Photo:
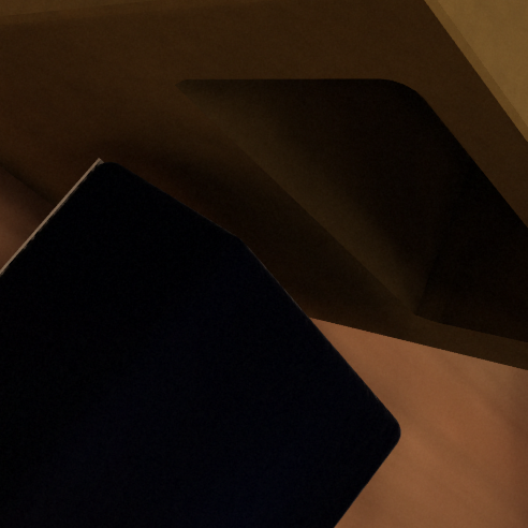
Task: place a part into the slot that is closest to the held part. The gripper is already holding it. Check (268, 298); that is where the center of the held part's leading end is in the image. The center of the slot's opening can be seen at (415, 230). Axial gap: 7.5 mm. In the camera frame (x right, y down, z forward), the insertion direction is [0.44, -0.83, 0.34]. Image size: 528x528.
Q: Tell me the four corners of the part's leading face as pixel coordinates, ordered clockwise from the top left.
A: (108, 148), (245, 237), (411, 431), (284, 337)
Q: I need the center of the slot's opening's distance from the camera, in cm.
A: 11.0 cm
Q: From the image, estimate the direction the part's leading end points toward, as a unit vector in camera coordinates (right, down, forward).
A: [0.65, -0.74, 0.16]
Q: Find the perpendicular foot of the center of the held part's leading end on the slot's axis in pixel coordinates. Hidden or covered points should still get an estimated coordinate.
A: (392, 290)
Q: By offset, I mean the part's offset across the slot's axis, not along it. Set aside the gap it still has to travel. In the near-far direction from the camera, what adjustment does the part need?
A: Move it nearer the camera.
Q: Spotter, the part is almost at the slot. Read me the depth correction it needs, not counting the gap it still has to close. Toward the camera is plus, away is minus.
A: +26 mm
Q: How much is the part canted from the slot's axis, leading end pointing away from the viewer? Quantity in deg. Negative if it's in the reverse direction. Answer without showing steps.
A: -6
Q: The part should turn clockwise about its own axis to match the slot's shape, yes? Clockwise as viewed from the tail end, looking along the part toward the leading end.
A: No
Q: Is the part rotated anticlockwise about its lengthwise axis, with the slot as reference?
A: No
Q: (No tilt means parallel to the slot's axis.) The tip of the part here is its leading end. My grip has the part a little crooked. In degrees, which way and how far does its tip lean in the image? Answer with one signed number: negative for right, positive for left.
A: -15°
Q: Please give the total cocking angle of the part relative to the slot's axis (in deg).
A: 17
